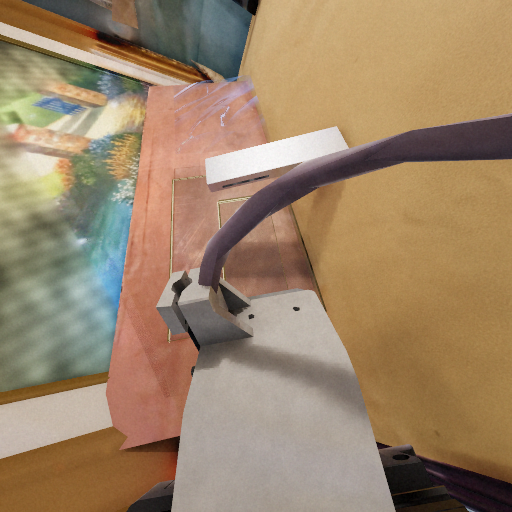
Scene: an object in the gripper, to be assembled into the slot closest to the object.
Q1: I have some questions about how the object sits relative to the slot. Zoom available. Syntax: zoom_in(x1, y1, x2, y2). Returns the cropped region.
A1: zoom_in(140, 160, 340, 360)
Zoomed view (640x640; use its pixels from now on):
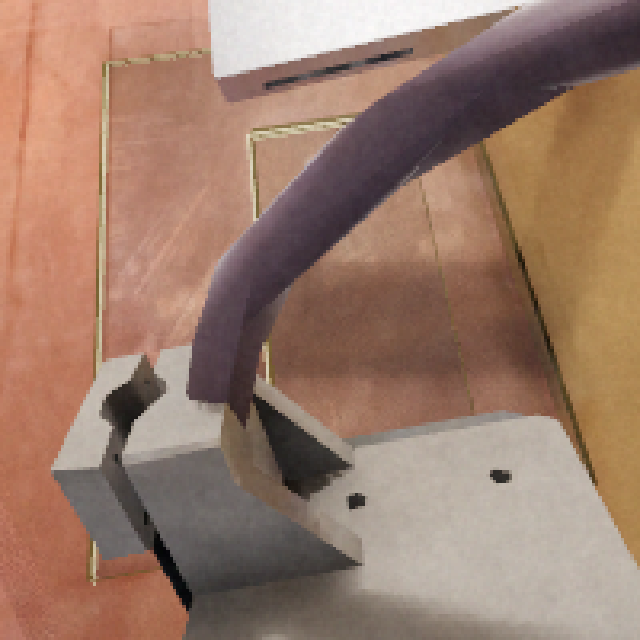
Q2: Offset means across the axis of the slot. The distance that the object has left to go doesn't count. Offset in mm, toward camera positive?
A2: 2.3 mm
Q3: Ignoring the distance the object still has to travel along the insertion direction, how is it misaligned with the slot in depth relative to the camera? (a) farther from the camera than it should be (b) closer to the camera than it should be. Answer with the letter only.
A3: b
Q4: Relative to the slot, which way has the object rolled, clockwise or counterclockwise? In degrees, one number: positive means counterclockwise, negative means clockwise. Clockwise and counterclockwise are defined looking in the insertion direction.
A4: -4
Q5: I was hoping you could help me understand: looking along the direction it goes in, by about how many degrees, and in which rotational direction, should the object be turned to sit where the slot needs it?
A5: 4° counterclockwise
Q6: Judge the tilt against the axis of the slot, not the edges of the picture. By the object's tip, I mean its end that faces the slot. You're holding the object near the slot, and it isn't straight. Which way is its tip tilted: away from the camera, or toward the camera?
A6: toward
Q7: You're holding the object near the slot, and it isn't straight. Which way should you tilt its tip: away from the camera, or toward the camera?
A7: away
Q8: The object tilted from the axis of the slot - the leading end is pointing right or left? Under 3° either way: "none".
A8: none
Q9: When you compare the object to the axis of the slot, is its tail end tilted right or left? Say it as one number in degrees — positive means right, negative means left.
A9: -1
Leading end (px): (326, 118)
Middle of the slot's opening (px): (337, 68)
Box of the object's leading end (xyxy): [249, 102, 403, 133]
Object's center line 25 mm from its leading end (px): (336, 183)
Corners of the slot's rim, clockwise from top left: (262, 83), (412, 47), (412, 54), (265, 89)
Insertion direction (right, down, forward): [-0.16, -0.90, 0.40]
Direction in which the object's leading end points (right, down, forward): [-0.15, -0.92, 0.37]
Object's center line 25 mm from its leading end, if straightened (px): (337, 181)
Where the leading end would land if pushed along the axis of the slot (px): (317, 67)
